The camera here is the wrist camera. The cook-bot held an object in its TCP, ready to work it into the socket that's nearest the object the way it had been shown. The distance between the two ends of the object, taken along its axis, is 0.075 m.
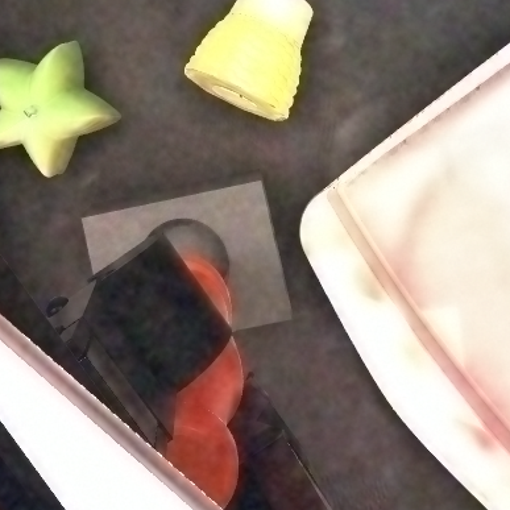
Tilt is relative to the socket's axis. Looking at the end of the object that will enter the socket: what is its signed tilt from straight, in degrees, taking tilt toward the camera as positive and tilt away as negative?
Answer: 3°
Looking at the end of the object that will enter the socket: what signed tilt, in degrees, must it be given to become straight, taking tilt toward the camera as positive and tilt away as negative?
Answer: -3°
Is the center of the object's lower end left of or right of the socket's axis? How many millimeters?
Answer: 1 mm right
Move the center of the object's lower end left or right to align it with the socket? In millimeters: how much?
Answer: 1 mm left
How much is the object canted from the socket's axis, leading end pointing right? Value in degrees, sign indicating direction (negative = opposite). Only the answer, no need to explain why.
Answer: -4
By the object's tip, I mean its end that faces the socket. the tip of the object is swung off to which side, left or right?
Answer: left
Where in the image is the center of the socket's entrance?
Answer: (183, 265)
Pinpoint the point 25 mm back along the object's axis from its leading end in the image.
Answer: (178, 344)
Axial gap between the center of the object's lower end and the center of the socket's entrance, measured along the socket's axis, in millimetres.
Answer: 35 mm
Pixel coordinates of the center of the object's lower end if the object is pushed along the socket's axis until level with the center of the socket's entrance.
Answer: (185, 267)
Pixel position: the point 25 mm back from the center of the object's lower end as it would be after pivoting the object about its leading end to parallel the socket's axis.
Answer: (172, 337)
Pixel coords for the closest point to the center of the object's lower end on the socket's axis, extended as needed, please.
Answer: (176, 301)
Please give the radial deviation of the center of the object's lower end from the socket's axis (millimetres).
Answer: 1
